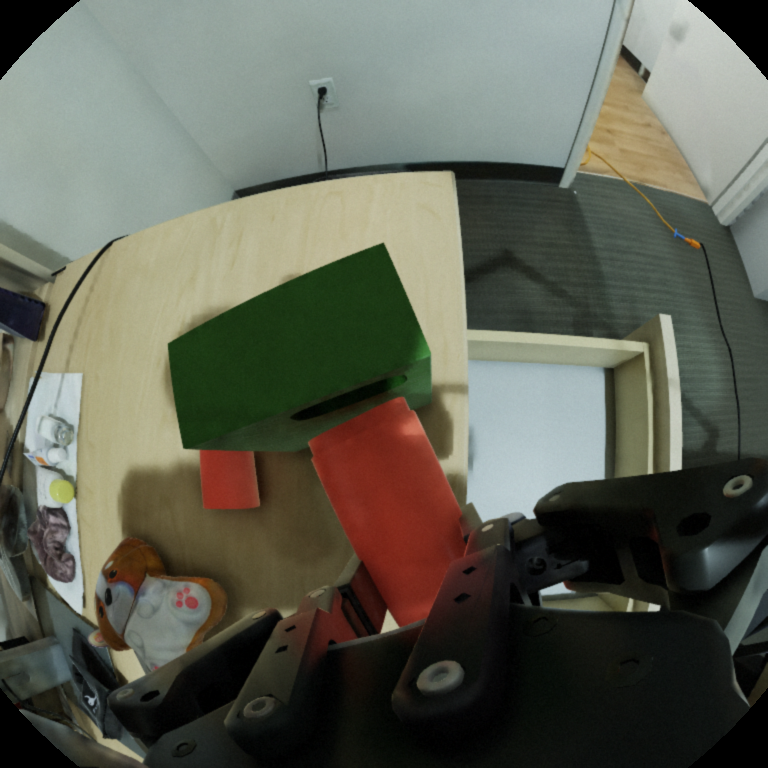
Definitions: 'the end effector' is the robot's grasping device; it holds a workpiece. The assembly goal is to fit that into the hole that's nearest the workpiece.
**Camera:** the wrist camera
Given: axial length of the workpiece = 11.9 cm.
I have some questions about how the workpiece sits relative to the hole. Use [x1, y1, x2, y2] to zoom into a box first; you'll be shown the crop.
[190, 280, 490, 580]
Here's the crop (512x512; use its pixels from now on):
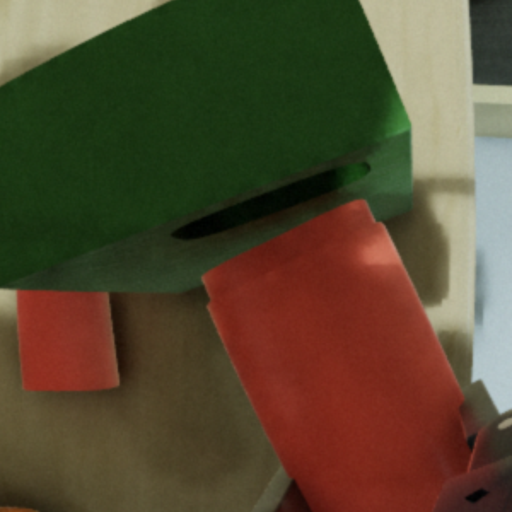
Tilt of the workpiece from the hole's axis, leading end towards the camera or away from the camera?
away
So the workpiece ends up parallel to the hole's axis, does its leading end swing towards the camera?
yes
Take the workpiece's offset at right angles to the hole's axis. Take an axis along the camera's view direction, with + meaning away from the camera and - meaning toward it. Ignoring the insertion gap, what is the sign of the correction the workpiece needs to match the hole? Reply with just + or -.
-
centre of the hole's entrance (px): (270, 203)
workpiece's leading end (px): (283, 241)
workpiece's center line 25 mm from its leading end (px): (331, 344)
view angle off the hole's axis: 77.6 degrees
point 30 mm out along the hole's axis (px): (317, 343)
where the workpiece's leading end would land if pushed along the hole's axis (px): (274, 213)
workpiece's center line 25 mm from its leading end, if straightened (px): (320, 348)
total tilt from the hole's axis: 6.0 degrees
